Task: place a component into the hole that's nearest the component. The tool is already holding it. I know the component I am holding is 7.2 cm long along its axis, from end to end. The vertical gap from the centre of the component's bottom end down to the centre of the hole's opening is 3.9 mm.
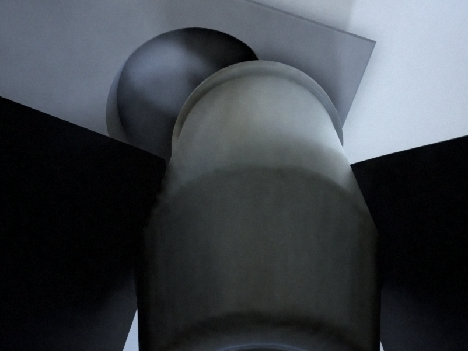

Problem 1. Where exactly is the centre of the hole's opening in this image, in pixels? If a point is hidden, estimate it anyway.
x=195, y=119
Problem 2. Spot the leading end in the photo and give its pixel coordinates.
x=257, y=144
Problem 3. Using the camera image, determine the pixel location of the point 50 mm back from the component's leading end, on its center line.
x=262, y=270
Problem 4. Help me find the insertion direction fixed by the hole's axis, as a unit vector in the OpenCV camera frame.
[-0.15, -0.33, 0.93]
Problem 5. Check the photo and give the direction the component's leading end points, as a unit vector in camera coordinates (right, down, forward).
[0.00, -0.36, 0.93]
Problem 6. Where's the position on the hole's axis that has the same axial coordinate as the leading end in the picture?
x=196, y=123
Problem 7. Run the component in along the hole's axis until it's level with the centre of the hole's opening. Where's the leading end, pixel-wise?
x=254, y=139
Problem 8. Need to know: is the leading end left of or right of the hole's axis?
Right
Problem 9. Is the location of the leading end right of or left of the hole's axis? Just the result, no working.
Right
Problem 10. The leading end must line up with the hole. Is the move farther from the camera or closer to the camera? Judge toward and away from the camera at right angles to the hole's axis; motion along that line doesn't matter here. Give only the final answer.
Closer
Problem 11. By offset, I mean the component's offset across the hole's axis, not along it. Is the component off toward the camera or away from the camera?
away from the camera
